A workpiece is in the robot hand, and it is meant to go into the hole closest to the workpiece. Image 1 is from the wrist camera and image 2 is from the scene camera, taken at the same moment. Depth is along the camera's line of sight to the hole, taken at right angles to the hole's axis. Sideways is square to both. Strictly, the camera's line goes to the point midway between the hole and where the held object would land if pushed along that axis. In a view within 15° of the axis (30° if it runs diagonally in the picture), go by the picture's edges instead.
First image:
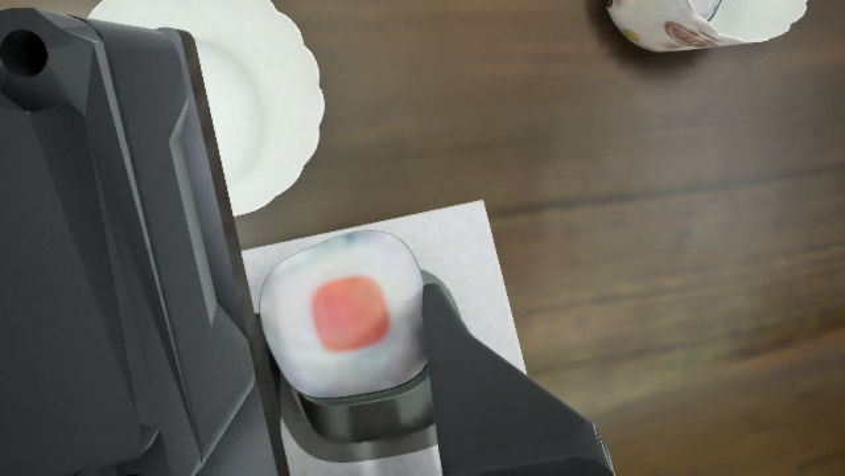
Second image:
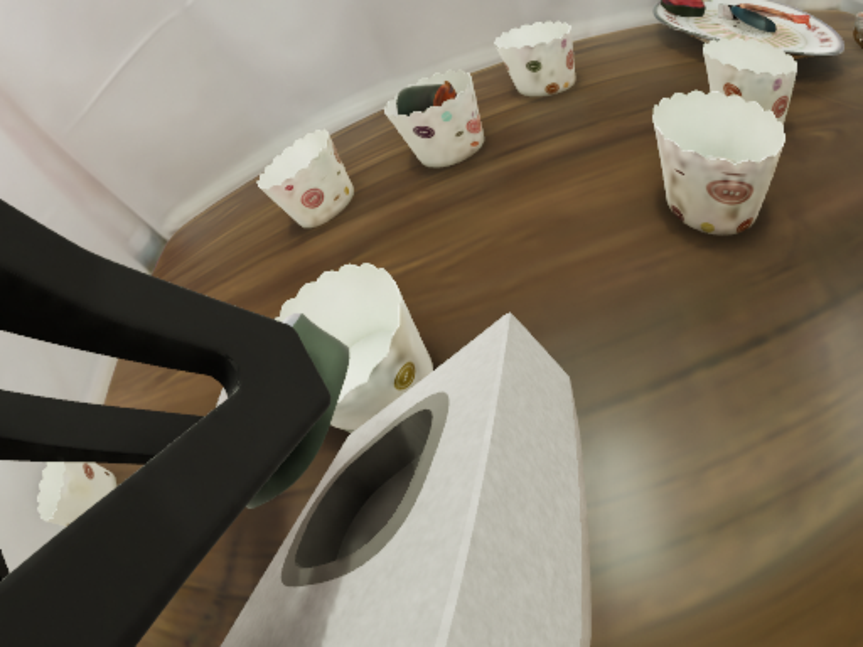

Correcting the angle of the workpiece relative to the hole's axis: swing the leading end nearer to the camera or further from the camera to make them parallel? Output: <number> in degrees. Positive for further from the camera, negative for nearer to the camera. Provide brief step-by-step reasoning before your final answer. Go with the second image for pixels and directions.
If it were straight, the workpiece would be seen about 85° from end-on
It's seen about 76° from end-on
Its back end leans 85 - 76 = 9° nearer to the camera, so its leading end points further from the camera
So: -9
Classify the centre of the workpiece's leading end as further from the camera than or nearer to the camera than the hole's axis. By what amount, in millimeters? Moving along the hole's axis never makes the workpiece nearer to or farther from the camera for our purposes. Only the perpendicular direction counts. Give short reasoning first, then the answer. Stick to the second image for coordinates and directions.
The second image: leading end at (297, 429), hole at (361, 489)
The first image: leading end at (357, 326), hole at (373, 361)
Let g be the gap along the axis, d the offset away from the second image's camera, and s the offset downward in the second image
s ≈ -0.7 mm
In the second image it looks 16.3 mm out along the axis: 0.96 g + 0.29 d = 16.3
In the first image it looks -0.3 mm across the axis (right is positive): -0.63 d - 0.78 s = -0.3
Solving: g = 16.6 mm, d = 1.3 mm
So: Further, 1.3 mm
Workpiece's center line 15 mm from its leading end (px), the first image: (348, 311)
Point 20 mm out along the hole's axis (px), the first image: (358, 325)
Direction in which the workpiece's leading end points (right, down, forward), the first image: [0.05, 0.29, 0.96]
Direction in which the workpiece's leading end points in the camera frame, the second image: [0.72, 0.59, 0.36]
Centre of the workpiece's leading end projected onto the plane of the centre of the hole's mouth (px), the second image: (361, 484)
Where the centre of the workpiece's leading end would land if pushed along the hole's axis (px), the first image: (370, 356)
